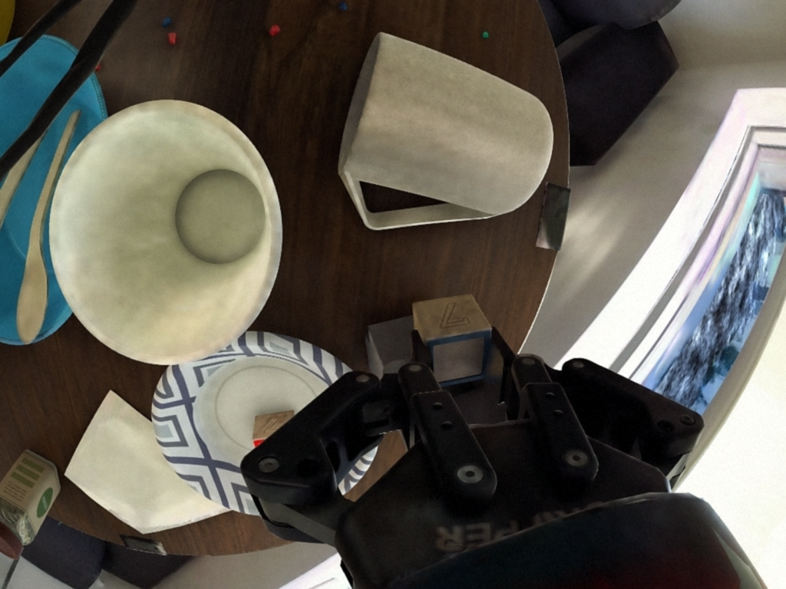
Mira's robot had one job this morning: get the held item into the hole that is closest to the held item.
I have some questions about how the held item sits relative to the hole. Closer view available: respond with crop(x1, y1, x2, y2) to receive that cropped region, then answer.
crop(360, 260, 550, 450)
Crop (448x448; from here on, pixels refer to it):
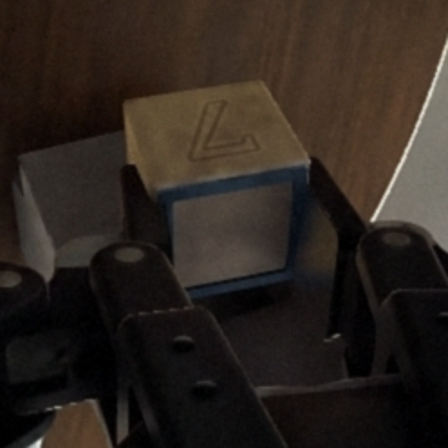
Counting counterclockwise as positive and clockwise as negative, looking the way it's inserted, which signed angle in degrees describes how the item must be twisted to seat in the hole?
8°
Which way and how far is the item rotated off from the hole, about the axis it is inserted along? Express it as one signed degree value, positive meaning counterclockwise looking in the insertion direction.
-8°
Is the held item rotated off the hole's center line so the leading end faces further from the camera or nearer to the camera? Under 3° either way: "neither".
neither
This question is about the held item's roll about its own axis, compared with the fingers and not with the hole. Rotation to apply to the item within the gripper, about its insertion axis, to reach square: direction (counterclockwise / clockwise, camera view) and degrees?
clockwise, 7°
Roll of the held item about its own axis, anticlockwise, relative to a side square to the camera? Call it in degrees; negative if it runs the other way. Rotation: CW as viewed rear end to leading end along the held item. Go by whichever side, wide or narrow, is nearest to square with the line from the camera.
16
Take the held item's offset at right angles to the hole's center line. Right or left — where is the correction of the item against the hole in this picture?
Left
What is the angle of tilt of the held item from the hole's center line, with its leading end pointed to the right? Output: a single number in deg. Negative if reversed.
0
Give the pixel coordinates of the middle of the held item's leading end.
(212, 245)
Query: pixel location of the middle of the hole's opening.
(196, 266)
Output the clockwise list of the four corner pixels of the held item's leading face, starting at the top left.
(128, 211), (257, 189), (302, 280), (157, 308)
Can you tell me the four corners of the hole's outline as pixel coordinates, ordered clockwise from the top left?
(102, 238), (234, 202), (297, 296), (151, 342)
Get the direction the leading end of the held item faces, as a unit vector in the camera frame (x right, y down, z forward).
[0.08, 0.85, 0.52]
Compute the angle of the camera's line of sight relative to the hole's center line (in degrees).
44°
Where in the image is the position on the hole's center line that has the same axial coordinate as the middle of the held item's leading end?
(196, 243)
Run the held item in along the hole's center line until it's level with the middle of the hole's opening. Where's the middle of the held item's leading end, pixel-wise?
(211, 268)
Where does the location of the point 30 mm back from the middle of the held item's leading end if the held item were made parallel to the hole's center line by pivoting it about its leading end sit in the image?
(214, 131)
